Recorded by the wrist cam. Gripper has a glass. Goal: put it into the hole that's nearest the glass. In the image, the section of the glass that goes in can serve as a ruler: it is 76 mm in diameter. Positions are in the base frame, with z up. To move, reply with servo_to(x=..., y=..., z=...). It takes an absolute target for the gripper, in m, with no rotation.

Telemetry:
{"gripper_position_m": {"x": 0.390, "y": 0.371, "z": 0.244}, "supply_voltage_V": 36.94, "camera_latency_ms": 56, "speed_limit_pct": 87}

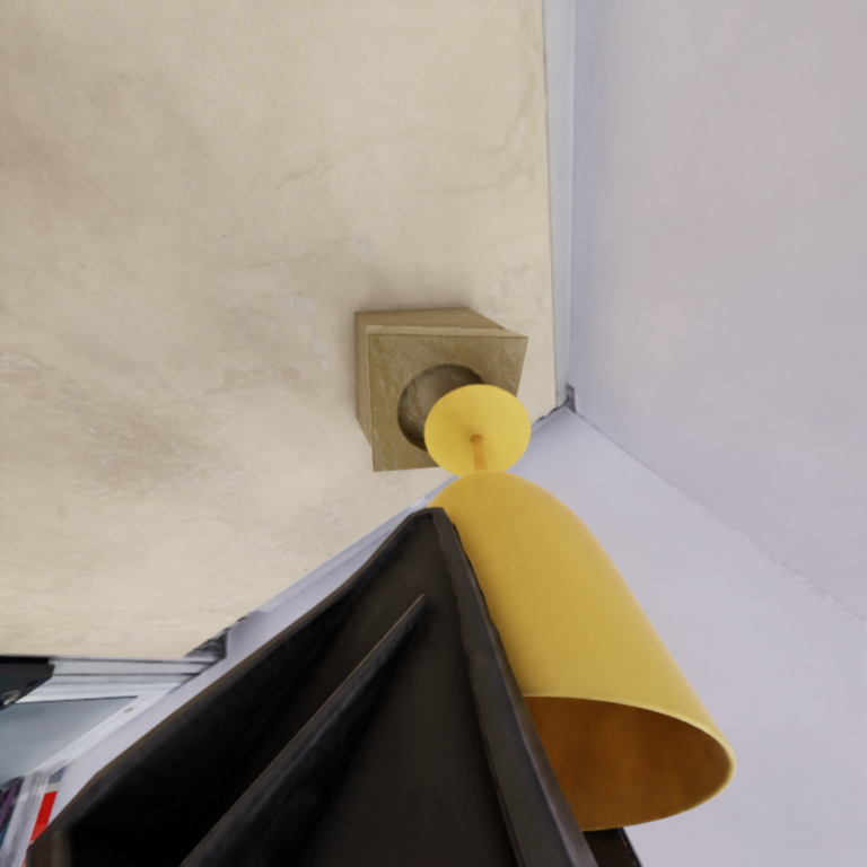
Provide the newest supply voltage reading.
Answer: 36.94 V
